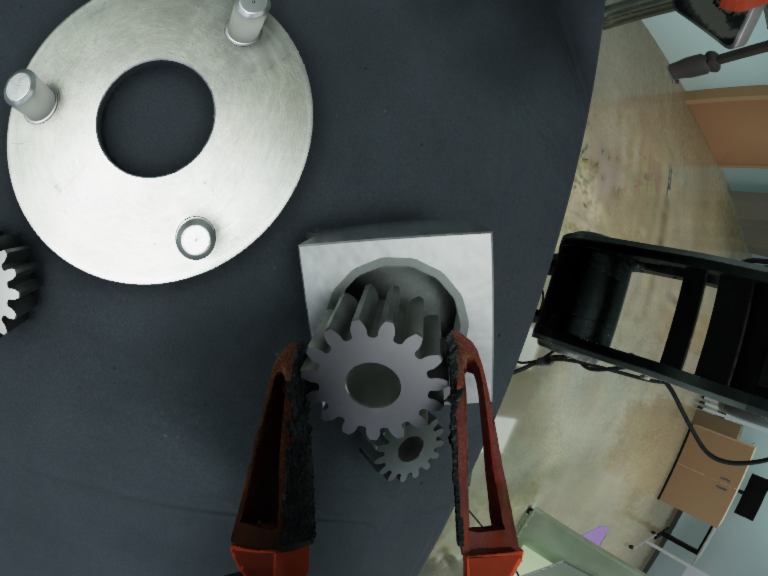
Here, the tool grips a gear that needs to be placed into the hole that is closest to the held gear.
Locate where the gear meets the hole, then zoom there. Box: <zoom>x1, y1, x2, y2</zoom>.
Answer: <zoom>220, 200, 510, 490</zoom>
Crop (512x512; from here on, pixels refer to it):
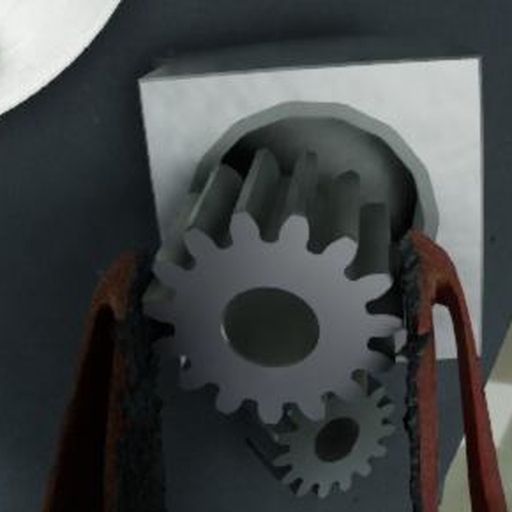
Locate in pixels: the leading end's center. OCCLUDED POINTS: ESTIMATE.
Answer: (286, 251)
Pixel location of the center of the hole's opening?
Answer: (310, 226)
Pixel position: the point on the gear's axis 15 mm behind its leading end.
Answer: (277, 294)
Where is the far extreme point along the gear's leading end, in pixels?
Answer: (271, 339)
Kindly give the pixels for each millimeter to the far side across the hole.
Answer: 4.8
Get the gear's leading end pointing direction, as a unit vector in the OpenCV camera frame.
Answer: [0.10, -0.36, 0.93]
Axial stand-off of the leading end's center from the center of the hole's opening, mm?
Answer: 4.2 mm
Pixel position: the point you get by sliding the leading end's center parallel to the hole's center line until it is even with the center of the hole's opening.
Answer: (287, 243)
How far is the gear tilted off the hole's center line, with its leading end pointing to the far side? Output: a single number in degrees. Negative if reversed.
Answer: -6.5
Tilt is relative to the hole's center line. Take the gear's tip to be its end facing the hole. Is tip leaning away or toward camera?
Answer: toward
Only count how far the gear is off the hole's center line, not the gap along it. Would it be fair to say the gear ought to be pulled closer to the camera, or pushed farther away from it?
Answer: pulled
